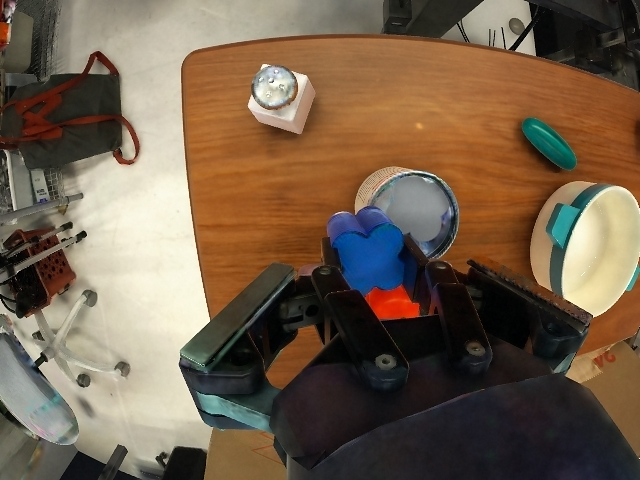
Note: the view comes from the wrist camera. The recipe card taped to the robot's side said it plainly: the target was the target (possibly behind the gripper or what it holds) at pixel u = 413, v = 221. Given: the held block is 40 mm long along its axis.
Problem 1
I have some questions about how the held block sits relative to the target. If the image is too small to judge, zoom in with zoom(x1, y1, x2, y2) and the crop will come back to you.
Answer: zoom(130, 10, 510, 390)
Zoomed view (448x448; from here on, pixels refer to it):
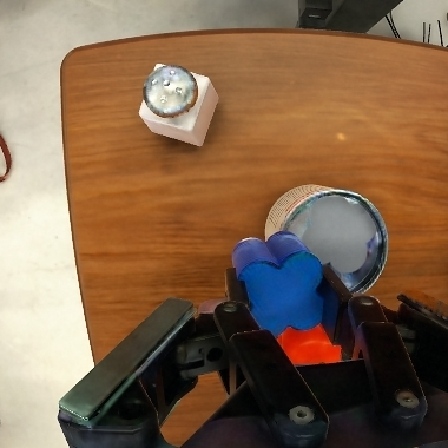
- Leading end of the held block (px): (269, 267)
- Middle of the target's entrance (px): (334, 249)
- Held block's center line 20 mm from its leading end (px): (276, 281)
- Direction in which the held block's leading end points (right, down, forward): [-0.04, -0.32, 0.95]
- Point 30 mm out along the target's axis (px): (353, 263)
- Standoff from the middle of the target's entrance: 0.27 cm
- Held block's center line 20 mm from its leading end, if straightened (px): (275, 279)
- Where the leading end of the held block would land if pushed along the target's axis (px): (269, 266)
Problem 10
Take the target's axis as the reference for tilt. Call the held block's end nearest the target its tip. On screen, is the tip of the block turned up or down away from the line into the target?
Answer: up
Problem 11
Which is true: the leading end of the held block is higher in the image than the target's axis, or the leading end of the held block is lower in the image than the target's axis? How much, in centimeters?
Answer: 0.98 cm lower
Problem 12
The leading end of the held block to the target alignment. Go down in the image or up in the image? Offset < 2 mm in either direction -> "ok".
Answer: Up
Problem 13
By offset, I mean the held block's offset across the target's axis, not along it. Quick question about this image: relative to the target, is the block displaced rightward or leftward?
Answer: It's displaced leftward.
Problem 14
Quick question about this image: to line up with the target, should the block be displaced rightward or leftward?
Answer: It should be displaced rightward.
